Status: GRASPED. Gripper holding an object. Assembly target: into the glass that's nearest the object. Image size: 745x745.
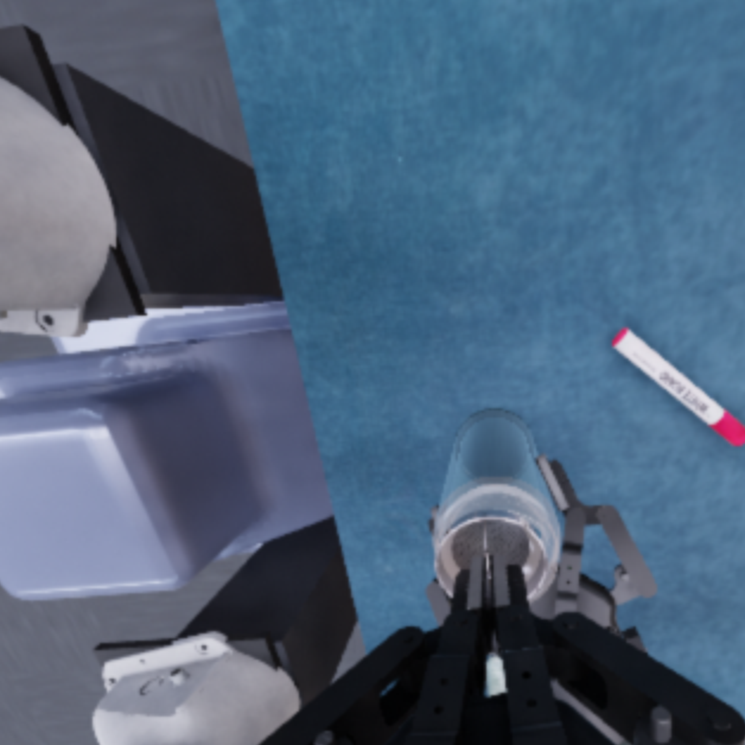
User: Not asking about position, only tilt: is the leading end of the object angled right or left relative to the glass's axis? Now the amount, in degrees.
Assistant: Left, 1°

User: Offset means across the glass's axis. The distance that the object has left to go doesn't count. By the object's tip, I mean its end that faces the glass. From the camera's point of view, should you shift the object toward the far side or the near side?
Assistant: The far side

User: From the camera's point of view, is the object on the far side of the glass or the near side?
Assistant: The near side

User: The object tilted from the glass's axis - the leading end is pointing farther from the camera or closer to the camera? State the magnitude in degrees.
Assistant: Closer, 1°

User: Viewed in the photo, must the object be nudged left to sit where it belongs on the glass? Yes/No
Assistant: No
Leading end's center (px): (490, 549)
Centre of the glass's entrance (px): (497, 563)
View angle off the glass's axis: 33°
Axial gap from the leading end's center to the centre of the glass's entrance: 5.6 mm
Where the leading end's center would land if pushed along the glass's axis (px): (490, 543)
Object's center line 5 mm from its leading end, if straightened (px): (490, 554)
